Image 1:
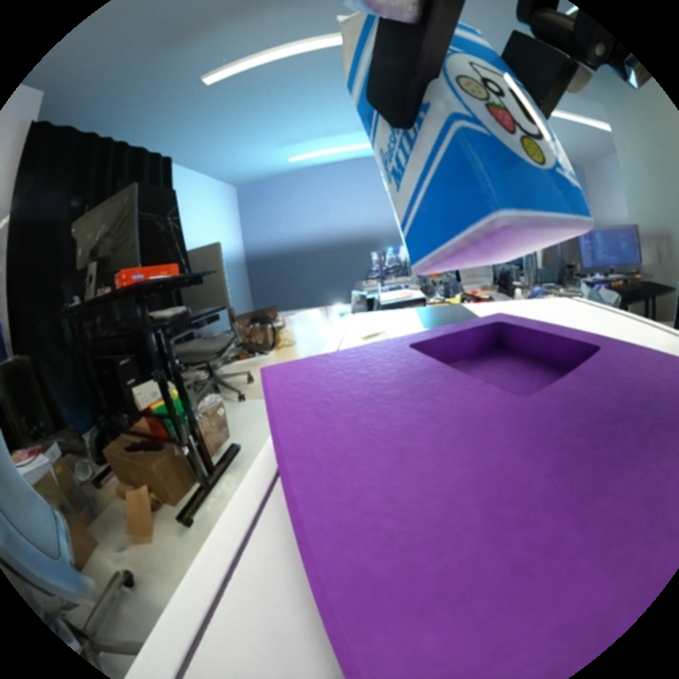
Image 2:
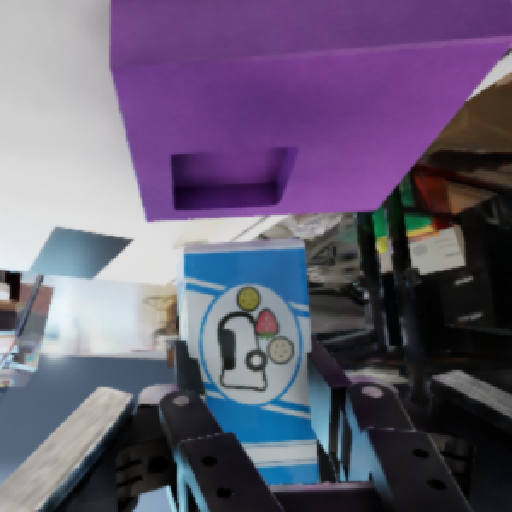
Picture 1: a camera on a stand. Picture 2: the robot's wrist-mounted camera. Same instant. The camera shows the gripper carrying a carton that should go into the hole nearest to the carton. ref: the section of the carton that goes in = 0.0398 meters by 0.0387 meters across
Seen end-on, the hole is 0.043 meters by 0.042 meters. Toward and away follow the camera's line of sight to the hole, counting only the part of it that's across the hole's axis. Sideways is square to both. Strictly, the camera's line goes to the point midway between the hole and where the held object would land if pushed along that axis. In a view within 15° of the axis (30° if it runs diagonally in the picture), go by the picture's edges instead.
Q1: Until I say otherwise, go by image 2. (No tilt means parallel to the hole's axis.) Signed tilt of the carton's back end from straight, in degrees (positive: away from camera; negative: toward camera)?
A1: +15.2°
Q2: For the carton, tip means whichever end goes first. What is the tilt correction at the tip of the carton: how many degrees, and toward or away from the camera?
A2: 15.2° away from the camera
